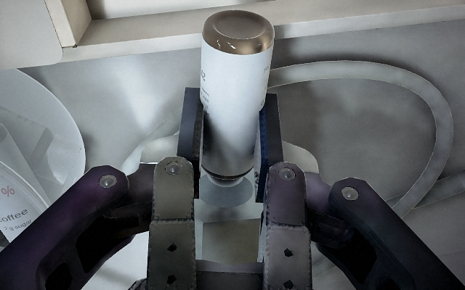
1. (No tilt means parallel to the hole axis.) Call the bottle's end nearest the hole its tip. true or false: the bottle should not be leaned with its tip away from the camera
true
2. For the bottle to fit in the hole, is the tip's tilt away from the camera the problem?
Yes
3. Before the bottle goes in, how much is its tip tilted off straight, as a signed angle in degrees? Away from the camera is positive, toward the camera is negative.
+10°
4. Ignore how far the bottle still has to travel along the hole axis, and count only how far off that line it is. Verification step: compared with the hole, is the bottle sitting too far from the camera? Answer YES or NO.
NO
